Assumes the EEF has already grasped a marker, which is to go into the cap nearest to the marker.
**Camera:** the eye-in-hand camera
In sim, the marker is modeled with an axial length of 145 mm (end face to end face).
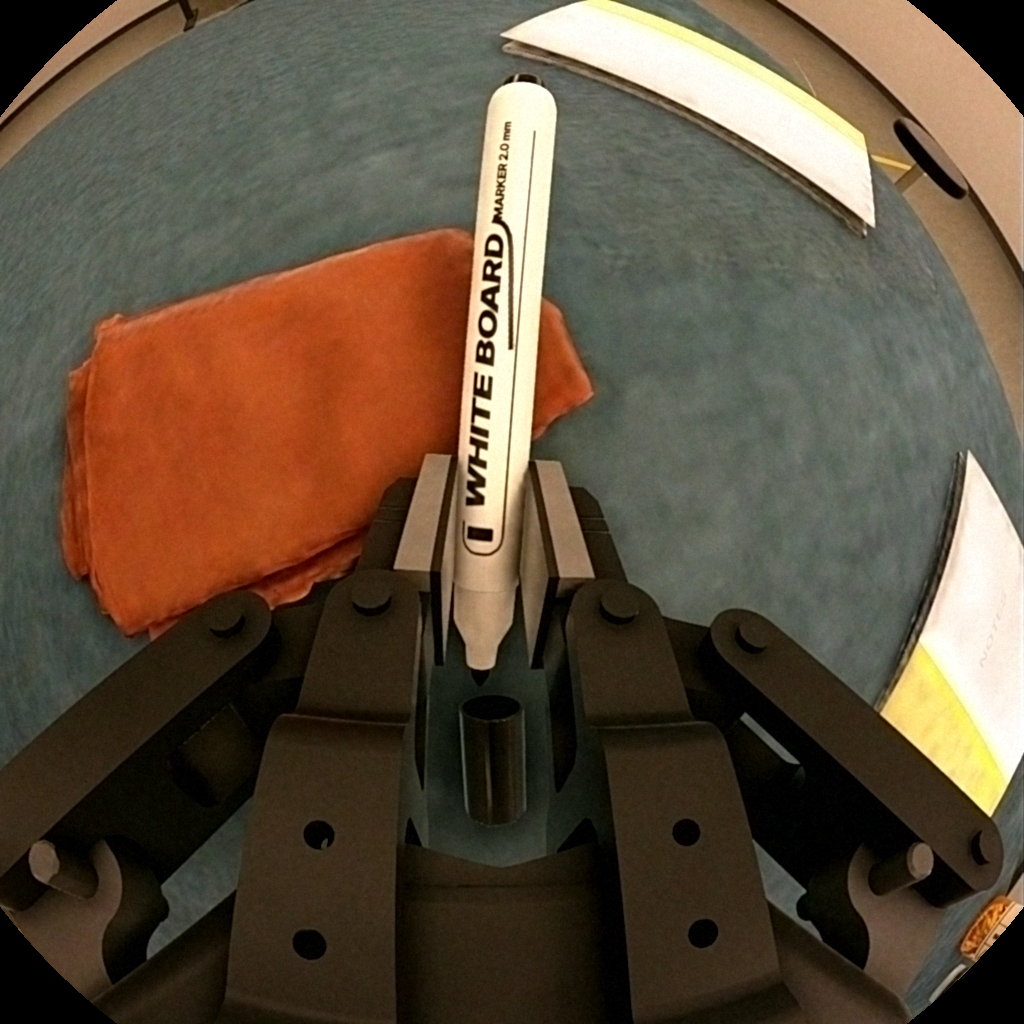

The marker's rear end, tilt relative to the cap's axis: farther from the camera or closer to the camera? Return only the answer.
Closer

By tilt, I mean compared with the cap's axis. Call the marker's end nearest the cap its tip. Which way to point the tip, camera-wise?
Toward the camera.

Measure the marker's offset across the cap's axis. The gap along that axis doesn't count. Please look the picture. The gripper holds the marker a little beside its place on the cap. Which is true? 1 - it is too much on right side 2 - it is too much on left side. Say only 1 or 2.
2

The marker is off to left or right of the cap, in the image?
Left

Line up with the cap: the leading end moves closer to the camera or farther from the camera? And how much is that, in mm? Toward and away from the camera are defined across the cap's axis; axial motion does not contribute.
2 mm closer

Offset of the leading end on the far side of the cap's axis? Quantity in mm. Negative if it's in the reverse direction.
2

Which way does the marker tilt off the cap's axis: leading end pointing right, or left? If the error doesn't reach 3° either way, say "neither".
Left

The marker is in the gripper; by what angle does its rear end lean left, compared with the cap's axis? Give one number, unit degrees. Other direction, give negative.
-4
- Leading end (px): [479, 684]
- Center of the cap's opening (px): [491, 706]
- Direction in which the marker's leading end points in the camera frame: [-0.07, 0.98, 0.19]
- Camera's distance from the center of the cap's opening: 10.7 cm
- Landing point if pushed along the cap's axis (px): [480, 703]
